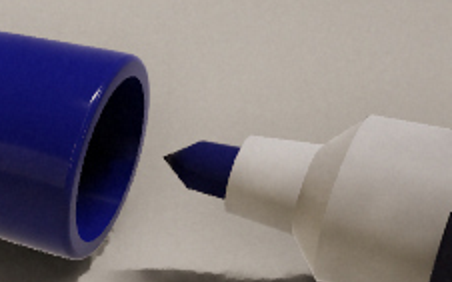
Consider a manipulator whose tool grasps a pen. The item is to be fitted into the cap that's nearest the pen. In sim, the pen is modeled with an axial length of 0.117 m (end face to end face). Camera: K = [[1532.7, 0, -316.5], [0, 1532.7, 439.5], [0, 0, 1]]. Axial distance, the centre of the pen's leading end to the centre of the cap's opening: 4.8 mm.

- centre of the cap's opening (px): (110, 160)
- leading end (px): (162, 157)
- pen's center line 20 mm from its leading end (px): (394, 210)
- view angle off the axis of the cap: 73.0°
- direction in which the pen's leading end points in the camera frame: [-0.82, -0.31, 0.48]
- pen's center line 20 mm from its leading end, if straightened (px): (394, 210)
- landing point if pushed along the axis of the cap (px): (111, 145)

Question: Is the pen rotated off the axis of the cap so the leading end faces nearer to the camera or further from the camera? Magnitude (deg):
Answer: further, 0.2°

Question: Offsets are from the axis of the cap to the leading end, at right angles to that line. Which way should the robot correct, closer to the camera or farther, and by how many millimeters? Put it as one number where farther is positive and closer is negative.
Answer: +1.0 mm

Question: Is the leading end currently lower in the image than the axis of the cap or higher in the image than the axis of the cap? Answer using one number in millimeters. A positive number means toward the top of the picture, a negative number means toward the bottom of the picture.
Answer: 1.3
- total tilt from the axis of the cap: 0.2°
